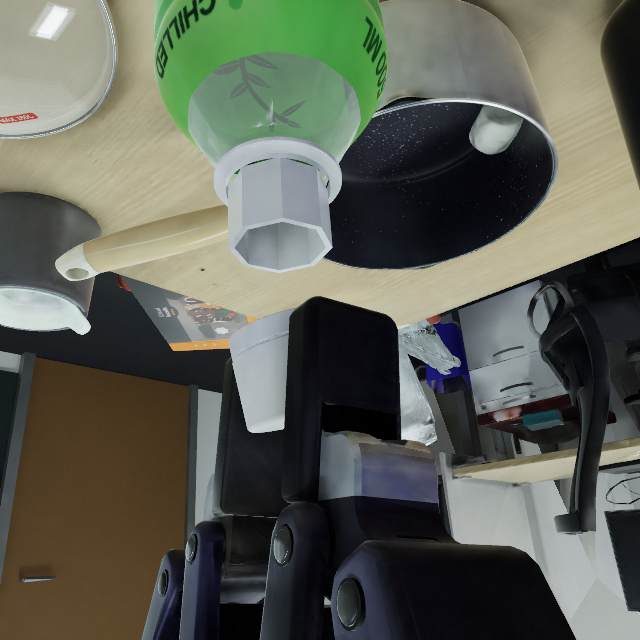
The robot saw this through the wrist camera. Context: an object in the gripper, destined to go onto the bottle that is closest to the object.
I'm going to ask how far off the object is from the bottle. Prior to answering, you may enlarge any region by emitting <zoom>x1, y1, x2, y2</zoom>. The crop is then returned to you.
<zoom>180, 200, 400, 420</zoom>
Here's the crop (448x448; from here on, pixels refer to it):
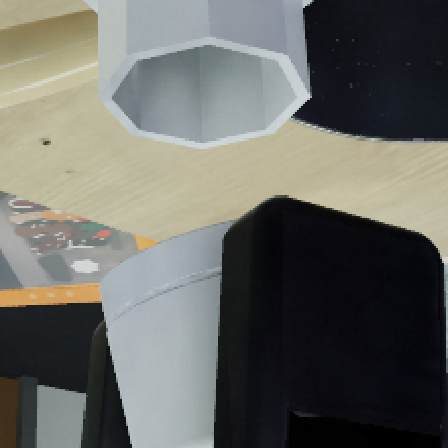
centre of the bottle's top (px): [205, 97]
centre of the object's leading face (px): [231, 257]
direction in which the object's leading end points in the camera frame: [-0.25, -0.94, 0.25]
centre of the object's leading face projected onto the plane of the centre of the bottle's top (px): [223, 98]
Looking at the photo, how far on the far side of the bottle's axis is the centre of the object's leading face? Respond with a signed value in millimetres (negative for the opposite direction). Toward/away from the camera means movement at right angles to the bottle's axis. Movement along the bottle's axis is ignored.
0
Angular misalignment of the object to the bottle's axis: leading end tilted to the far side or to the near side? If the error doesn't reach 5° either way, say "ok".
near side
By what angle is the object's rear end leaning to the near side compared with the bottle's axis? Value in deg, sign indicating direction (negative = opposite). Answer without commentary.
-7.9
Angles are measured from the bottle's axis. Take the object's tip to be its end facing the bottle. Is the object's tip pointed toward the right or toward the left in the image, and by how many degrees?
Toward the left, 10.8°
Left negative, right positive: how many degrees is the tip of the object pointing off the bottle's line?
-10.8°
